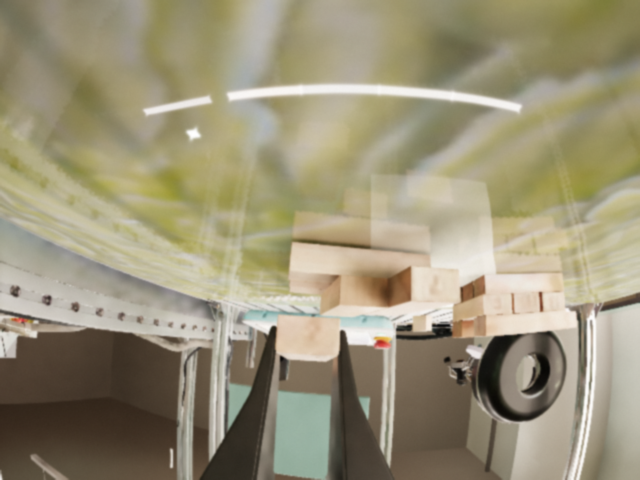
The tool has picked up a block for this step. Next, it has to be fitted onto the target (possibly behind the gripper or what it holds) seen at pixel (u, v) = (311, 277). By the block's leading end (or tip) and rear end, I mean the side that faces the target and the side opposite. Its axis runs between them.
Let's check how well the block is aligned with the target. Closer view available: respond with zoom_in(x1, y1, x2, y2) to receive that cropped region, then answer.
zoom_in(230, 250, 380, 400)
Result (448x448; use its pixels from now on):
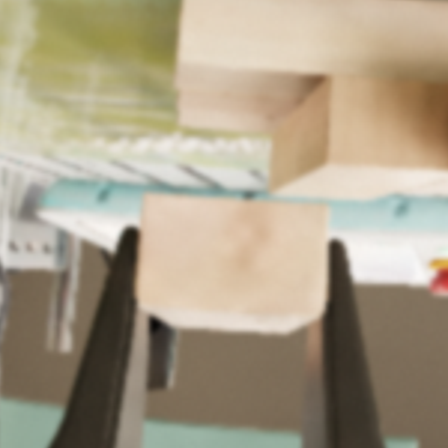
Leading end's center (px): (234, 237)
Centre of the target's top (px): (244, 82)
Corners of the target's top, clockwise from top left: (174, 61), (329, 75), (303, 100), (171, 89)
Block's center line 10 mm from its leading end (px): (230, 295)
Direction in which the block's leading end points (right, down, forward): [0.05, -0.90, 0.42]
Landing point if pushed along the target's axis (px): (244, 82)
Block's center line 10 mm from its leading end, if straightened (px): (230, 295)
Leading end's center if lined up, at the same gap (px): (234, 237)
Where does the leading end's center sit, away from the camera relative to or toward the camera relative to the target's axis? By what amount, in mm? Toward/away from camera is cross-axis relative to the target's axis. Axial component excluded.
Can't tell exactly from this view: somewhere between 9 mm toward and 2 mm away. A closer look or another angle would help.
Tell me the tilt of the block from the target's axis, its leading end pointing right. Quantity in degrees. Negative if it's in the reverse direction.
-0.5
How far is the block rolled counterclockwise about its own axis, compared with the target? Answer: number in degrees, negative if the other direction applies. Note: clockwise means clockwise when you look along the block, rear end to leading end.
5.3
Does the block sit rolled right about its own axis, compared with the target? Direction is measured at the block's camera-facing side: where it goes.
No
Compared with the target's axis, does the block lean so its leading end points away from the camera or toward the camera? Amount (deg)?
Away, 6.6°
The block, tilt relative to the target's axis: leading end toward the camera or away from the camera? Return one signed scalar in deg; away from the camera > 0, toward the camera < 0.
6.6
